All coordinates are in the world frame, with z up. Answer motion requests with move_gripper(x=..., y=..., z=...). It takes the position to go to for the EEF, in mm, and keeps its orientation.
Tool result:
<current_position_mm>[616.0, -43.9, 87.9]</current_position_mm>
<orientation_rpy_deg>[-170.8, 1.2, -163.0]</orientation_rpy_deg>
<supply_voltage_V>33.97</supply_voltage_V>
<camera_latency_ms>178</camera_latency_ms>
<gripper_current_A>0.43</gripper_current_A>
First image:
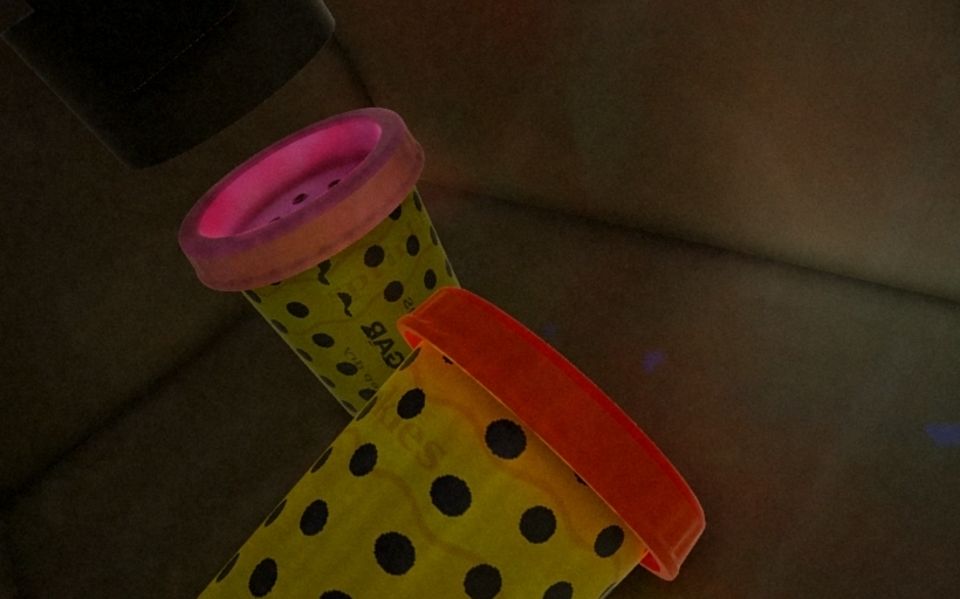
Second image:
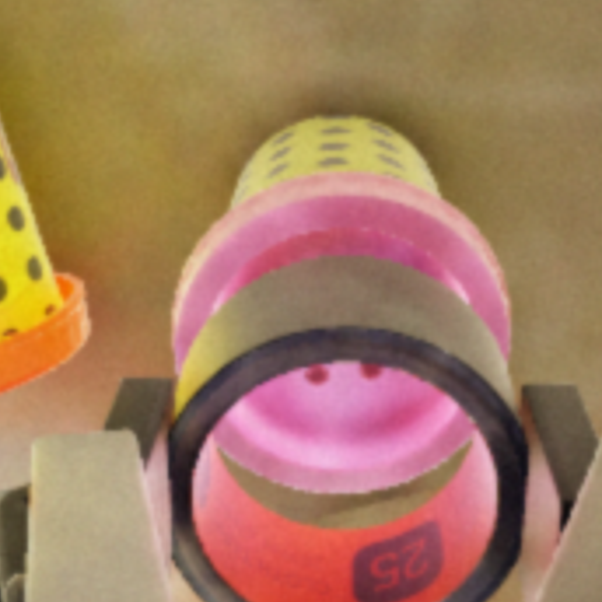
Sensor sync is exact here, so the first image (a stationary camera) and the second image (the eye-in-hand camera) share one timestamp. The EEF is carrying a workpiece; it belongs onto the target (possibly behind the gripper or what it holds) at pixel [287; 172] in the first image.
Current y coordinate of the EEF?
-43.9 mm
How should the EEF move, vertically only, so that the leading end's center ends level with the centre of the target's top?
move_gripper(x=616.0, y=-43.9, z=70.2)
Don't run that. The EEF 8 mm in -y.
move_gripper(x=616.0, y=-51.9, z=87.9)
